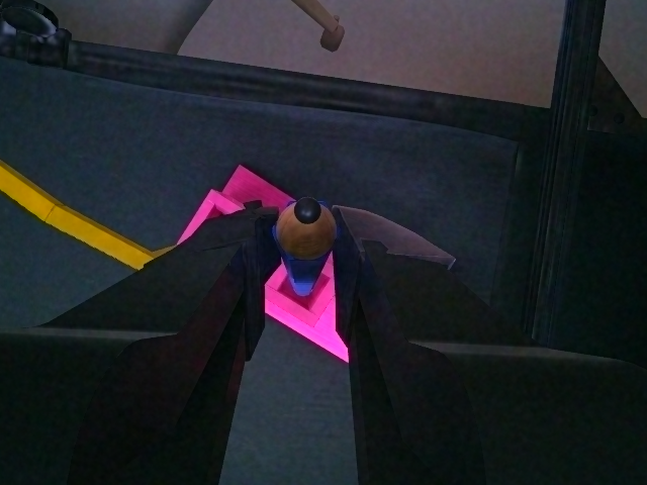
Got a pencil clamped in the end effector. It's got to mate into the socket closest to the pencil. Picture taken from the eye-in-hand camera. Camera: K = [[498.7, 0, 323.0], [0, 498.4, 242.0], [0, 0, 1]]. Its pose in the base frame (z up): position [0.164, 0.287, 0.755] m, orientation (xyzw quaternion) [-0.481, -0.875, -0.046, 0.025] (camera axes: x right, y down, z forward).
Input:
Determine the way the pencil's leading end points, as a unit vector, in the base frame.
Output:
[0.14, 0.14, -0.98]
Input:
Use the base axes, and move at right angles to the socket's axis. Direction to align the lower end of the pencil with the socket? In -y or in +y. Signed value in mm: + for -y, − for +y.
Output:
0.1
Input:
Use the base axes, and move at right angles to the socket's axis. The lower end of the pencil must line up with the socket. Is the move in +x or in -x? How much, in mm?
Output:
-x, 0.5 mm
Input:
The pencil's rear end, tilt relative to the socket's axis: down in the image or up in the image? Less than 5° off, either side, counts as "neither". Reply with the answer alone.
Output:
Up
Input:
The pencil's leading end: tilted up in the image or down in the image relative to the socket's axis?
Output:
Down
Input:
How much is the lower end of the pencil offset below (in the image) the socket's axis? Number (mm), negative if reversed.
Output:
0.5
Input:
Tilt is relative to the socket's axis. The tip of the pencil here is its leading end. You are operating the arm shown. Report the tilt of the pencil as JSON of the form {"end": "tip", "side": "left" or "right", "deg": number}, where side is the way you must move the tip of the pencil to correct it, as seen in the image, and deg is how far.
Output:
{"end": "tip", "side": "left", "deg": 2}
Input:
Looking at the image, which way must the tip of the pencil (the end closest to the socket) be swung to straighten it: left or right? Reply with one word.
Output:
left
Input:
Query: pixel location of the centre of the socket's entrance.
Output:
(303, 284)
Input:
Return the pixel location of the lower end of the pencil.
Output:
(303, 286)
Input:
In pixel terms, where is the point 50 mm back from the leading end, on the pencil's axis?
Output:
(303, 280)
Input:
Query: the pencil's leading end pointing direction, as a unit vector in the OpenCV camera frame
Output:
[-0.04, 0.14, 0.99]
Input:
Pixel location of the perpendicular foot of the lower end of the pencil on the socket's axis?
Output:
(303, 285)
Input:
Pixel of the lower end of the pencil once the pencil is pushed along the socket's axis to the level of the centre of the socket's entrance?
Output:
(303, 285)
